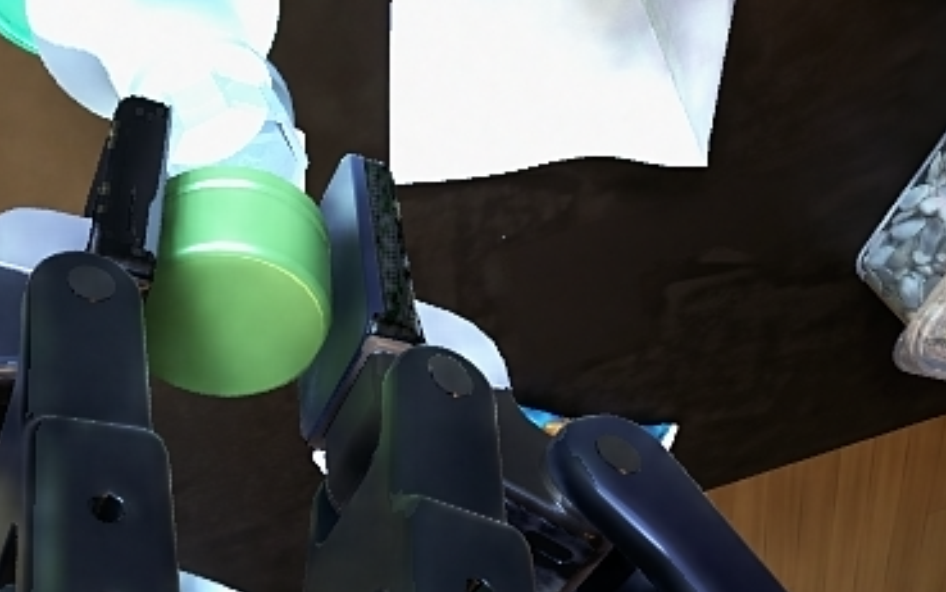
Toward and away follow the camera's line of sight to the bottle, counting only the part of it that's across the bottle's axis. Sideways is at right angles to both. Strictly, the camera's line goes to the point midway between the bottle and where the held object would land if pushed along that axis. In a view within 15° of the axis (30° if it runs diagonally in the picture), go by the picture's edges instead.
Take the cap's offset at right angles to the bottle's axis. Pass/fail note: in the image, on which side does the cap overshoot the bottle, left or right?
Left
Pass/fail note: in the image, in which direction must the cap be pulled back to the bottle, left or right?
Right
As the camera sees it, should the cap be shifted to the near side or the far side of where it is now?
the near side
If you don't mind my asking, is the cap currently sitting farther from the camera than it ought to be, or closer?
farther
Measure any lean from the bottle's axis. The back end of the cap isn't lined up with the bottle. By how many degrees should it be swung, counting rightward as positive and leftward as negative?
+16.8°
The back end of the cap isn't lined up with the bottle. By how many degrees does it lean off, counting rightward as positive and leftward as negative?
-16.8°
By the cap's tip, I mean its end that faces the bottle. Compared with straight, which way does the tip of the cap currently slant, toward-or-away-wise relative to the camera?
Toward the camera
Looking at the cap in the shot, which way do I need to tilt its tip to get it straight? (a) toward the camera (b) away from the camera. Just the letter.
b
